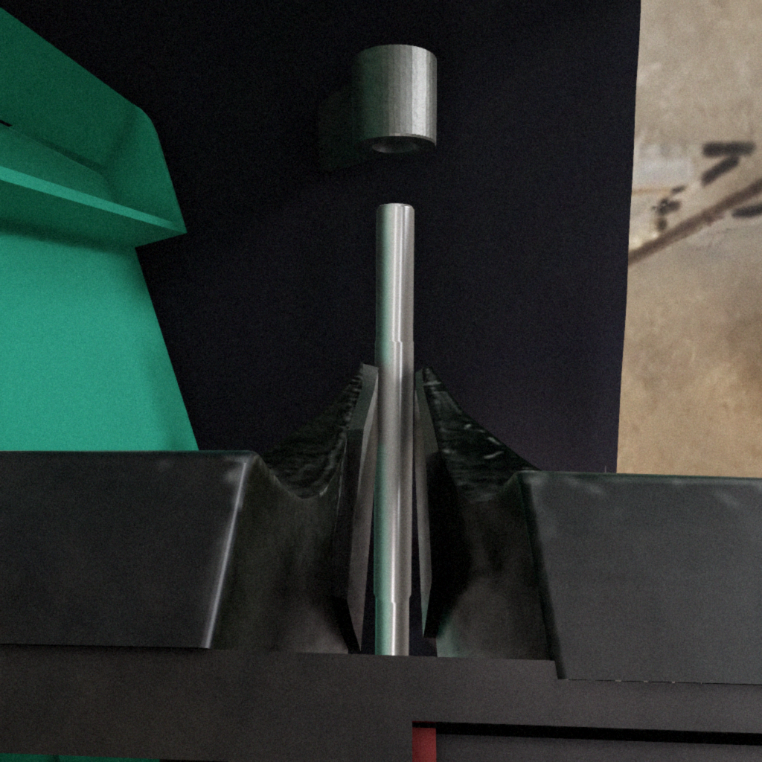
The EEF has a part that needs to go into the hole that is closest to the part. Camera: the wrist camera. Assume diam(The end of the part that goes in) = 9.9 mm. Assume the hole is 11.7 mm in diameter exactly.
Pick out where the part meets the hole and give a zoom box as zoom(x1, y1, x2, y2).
zoom(250, 70, 570, 390)
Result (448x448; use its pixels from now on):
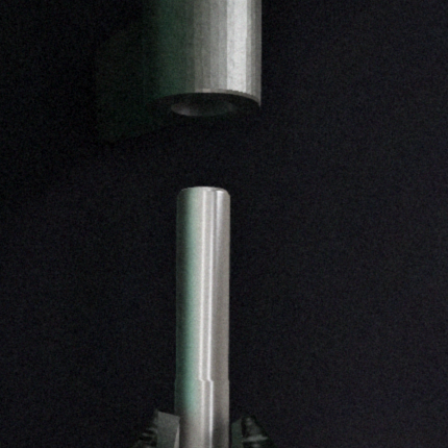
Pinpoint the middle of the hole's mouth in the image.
(202, 108)
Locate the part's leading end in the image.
(203, 191)
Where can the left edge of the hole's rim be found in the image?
(170, 108)
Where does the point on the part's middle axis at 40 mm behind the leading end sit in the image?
(202, 406)
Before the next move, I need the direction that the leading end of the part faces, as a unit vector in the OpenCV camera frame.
[0.01, -1.00, -0.09]
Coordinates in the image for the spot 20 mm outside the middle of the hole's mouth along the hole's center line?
(202, 218)
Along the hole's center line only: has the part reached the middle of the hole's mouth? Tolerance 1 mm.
No
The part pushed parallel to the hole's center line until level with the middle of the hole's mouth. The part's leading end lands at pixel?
(203, 103)
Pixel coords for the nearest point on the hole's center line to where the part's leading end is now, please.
(202, 194)
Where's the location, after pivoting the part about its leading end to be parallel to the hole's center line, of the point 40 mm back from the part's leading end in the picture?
(204, 405)
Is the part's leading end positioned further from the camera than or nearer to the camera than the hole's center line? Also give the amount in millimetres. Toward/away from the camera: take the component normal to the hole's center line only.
Nearer, 3.5 mm
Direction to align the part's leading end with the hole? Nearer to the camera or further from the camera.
Further
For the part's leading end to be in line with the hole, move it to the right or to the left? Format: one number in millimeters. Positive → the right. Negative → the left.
-0.2
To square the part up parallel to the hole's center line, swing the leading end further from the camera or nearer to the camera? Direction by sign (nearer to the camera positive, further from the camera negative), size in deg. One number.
+4
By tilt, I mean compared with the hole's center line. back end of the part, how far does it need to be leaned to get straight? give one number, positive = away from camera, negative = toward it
+4°
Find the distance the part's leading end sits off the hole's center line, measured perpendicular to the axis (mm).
3.6 mm
